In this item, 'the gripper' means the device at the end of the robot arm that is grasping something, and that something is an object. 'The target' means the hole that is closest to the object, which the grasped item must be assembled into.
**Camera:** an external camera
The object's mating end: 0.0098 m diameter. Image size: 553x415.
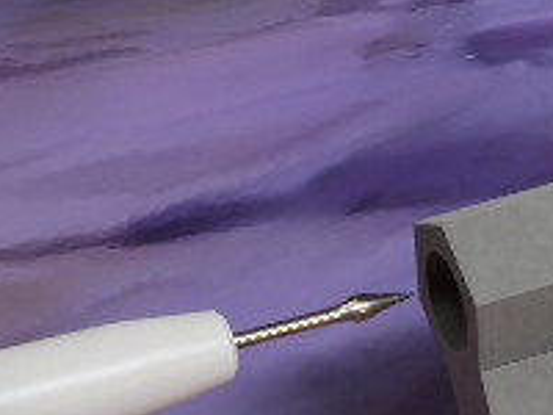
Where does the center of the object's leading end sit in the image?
[413, 293]
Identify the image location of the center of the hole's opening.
[446, 302]
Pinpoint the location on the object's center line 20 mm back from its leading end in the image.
[223, 345]
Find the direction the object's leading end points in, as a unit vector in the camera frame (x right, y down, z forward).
[0.92, -0.26, 0.28]
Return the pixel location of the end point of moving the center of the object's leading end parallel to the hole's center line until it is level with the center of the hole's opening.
[441, 285]
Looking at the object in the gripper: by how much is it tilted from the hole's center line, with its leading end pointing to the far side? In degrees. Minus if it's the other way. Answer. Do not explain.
+1
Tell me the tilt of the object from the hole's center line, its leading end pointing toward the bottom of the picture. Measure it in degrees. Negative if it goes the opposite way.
+1
